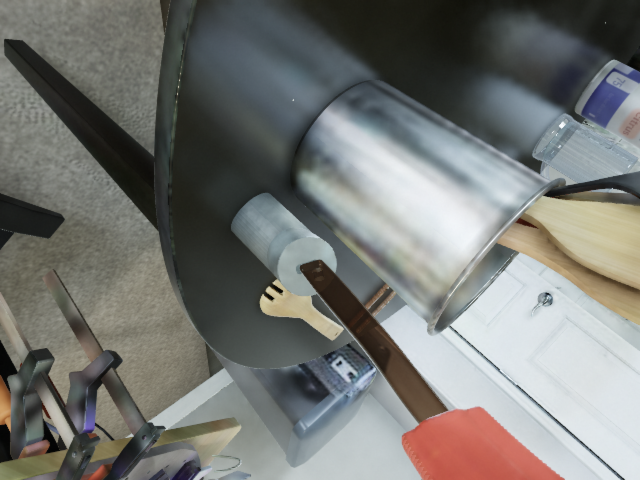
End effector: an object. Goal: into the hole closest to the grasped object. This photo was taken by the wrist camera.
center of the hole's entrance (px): (307, 266)
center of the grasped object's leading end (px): (310, 265)
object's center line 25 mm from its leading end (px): (321, 277)
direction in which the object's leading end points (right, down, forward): [-0.27, -0.25, 0.93]
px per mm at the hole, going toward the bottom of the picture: 1.4
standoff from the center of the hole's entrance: 11.6 mm
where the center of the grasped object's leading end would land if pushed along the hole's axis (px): (305, 260)
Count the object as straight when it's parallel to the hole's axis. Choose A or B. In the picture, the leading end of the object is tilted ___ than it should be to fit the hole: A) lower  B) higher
B
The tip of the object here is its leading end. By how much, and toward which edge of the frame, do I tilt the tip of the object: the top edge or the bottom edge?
2° toward the bottom edge
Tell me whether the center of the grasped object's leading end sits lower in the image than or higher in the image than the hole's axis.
higher
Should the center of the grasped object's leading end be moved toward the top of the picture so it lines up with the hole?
no
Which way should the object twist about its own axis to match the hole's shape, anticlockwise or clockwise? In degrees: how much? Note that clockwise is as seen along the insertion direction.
0 deg
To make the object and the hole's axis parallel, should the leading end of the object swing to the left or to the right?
left
